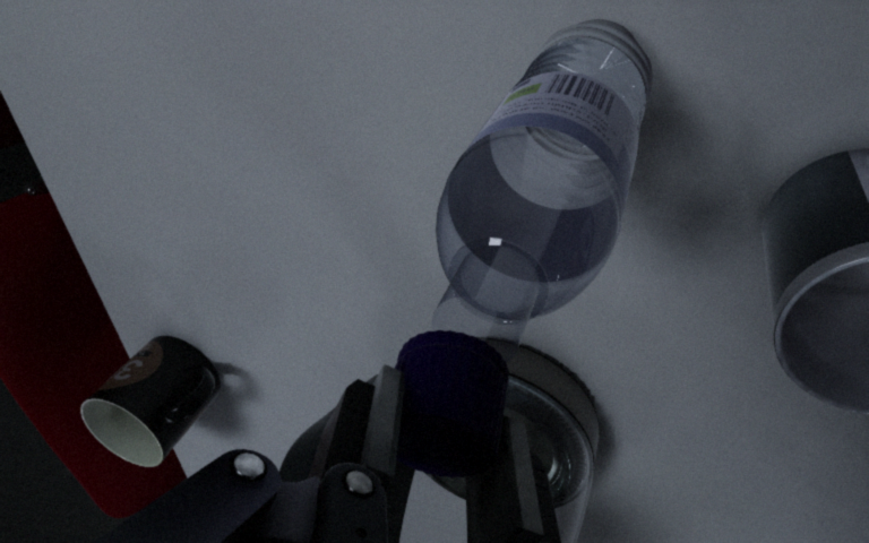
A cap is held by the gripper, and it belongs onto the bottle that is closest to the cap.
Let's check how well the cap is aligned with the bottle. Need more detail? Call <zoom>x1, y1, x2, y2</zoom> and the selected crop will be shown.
<zoom>340, 140, 670, 470</zoom>
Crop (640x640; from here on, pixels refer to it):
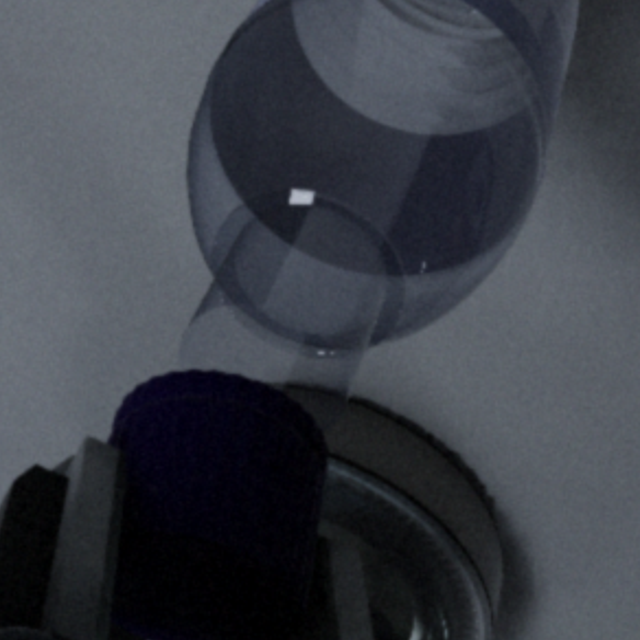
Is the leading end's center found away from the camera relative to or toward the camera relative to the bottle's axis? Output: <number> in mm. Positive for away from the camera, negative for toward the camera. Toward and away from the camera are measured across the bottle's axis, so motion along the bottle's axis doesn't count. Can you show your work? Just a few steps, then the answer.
Leading end at (221, 437), bottle at (304, 280)
Gap along the axis ≈ 31.8 mm
Pushed straight on, it lands at (284, 302)
Its miss has a component of 28.2 px away from the camera
Scale that way ≈ 4.94 px/mm
Offset = 28.2 / 4.94 = 5.7 mm
So: +5.7
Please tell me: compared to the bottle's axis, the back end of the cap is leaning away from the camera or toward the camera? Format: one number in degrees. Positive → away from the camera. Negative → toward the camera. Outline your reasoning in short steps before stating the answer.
If it were straight, the cap would be seen about 47° from end-on
It's seen about 54° from end-on
Its back end leans 54 - 47 = 7° away from the camera, so its leading end points toward the camera
So: +7
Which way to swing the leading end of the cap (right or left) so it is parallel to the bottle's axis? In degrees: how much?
Right, 10°
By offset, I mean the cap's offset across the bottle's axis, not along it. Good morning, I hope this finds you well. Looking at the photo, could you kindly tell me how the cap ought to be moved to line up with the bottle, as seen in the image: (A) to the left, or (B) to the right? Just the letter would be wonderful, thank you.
B
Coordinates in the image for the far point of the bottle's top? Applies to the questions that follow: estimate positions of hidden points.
(273, 348)
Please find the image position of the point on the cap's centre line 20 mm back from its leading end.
(193, 564)
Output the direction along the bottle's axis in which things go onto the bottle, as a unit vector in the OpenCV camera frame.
[0.34, -0.56, 0.76]
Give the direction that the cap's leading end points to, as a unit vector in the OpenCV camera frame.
[0.20, -0.70, 0.69]
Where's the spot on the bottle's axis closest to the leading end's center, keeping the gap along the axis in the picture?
(243, 415)
